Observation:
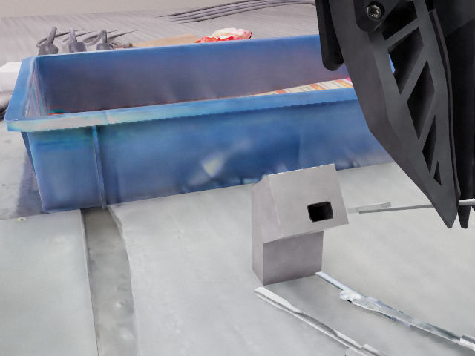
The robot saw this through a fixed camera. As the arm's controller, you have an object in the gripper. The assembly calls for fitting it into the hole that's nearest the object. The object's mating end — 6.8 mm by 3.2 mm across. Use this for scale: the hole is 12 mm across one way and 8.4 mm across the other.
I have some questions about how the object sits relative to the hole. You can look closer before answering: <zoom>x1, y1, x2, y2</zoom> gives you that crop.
<zoom>270, 160, 390, 280</zoom>
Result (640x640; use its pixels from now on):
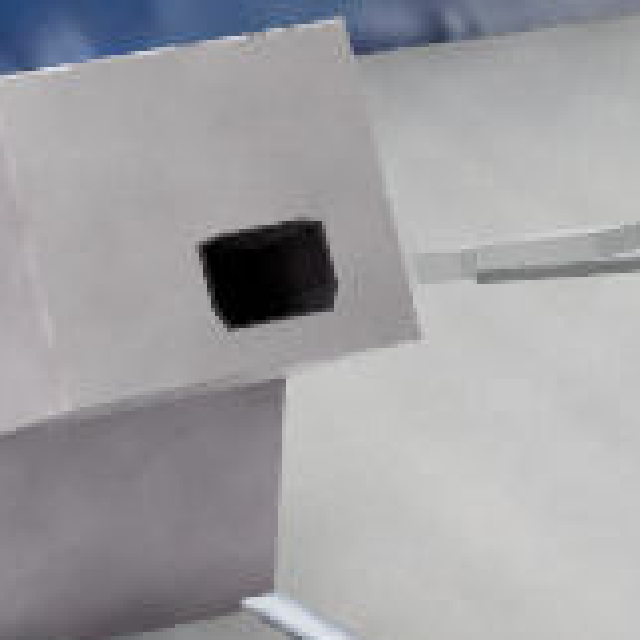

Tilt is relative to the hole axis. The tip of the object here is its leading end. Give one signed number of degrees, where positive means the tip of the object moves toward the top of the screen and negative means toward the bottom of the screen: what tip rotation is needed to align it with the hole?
-6

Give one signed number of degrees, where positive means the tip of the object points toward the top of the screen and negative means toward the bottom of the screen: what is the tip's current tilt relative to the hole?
6

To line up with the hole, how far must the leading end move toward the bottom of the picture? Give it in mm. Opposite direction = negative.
-4

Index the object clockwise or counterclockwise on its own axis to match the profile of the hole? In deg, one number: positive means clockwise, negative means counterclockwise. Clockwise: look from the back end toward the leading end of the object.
1

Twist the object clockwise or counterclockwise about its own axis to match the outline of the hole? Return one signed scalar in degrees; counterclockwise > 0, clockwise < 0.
-1

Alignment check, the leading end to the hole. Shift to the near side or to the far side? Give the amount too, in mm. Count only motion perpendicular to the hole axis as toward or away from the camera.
Near side, 3 mm

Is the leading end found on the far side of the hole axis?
Yes
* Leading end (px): [436, 265]
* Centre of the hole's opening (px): [269, 273]
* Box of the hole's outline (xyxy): [203, 224, 330, 324]
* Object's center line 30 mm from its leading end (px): [616, 247]
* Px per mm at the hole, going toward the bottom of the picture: 10.4
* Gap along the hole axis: 27 mm
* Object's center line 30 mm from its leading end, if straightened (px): [603, 209]
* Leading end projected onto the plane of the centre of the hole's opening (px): [315, 305]
